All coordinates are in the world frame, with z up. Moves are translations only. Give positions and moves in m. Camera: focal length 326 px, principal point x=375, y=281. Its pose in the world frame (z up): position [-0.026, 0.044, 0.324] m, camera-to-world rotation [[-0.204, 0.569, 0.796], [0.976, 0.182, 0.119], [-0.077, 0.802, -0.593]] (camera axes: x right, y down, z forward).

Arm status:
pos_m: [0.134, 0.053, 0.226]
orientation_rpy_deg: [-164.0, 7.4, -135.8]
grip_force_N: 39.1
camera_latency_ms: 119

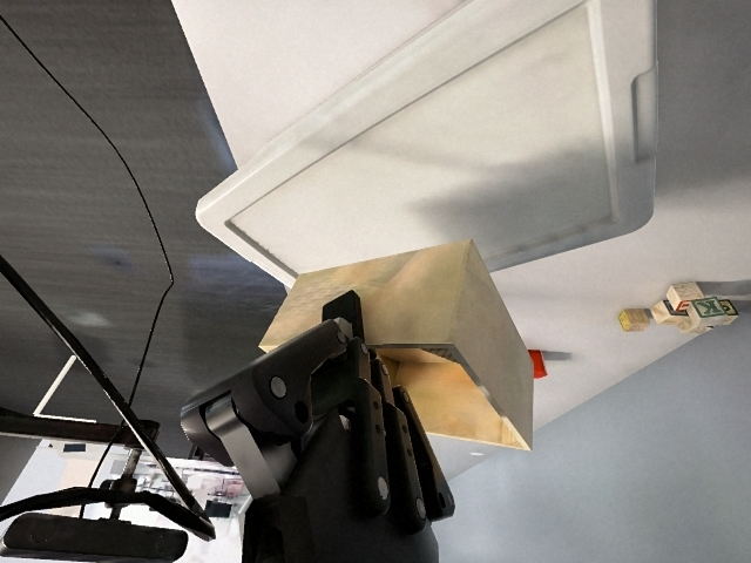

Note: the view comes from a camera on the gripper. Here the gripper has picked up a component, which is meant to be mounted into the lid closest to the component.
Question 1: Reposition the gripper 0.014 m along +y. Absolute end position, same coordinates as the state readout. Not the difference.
[0.134, 0.067, 0.226]
